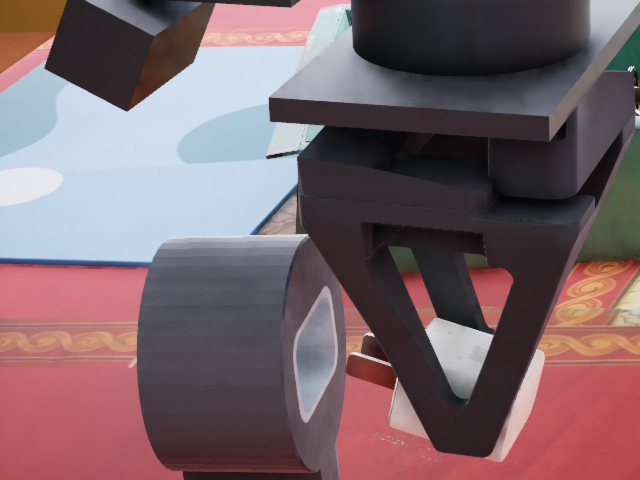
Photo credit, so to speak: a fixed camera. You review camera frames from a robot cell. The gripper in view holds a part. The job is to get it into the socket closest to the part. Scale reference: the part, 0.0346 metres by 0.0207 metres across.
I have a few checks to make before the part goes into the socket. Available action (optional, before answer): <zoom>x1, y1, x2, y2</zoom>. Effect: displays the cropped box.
<zoom>240, 140, 570, 470</zoom>
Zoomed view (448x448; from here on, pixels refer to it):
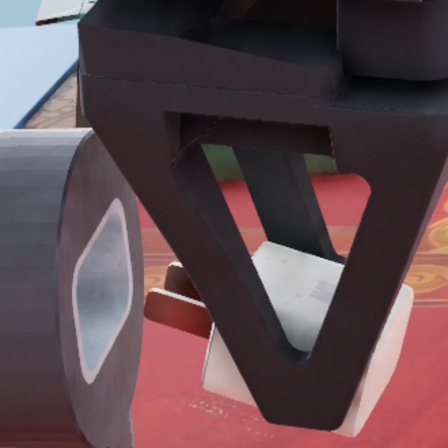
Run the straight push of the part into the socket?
Not yet. Tilt the part's back end 18° up in the image and 3° closer to the camera, pivoting on its leading end. Then push it straight in.
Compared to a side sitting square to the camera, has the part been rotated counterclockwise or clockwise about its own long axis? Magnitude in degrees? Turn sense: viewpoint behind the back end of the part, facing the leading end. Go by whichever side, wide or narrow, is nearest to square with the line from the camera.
counterclockwise, 28°
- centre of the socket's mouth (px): (103, 289)
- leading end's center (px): (156, 288)
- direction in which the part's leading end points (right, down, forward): [-0.93, -0.29, 0.23]
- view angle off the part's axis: 78°
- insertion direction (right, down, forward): [-0.96, 0.02, 0.27]
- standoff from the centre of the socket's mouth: 10.6 mm
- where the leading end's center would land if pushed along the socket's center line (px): (103, 288)
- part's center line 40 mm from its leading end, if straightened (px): (362, 287)
